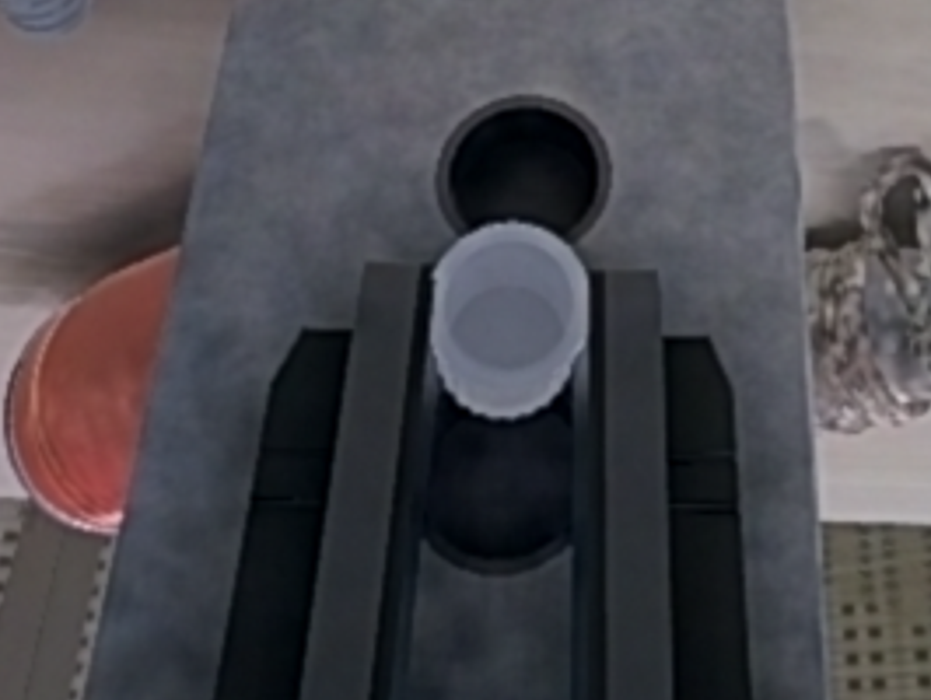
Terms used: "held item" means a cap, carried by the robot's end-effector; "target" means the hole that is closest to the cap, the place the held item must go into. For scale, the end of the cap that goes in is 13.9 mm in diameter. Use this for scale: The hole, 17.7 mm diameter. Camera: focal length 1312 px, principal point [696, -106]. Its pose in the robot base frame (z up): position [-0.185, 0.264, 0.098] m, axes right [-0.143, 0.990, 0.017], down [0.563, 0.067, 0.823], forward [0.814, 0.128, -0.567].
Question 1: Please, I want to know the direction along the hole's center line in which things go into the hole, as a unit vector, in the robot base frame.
[1.00, 0.07, 0.00]
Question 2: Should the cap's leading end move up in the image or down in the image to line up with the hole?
down
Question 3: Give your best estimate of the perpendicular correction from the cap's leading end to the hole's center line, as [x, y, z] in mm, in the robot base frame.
[0.0, 0.0, 9.2]
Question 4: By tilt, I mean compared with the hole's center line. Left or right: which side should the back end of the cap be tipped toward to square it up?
Left
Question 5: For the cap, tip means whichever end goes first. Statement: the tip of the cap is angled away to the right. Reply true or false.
false
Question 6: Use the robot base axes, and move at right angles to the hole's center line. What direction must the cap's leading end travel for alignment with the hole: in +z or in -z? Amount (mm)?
9.2 mm +z
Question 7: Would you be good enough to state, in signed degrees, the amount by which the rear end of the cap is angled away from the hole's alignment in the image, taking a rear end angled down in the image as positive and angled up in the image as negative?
+2°
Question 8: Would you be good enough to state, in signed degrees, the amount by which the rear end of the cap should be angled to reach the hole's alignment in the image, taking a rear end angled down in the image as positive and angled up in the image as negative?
-2°
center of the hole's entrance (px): [504, 465]
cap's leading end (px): [506, 348]
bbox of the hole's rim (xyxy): [416, 377, 590, 560]
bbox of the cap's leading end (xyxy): [436, 279, 575, 420]
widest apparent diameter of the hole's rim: 188 px
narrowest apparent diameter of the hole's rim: 171 px
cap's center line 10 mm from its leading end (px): [507, 323]
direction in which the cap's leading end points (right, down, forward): [-0.14, 0.53, 0.84]
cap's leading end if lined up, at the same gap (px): [500, 444]
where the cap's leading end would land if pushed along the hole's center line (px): [510, 374]
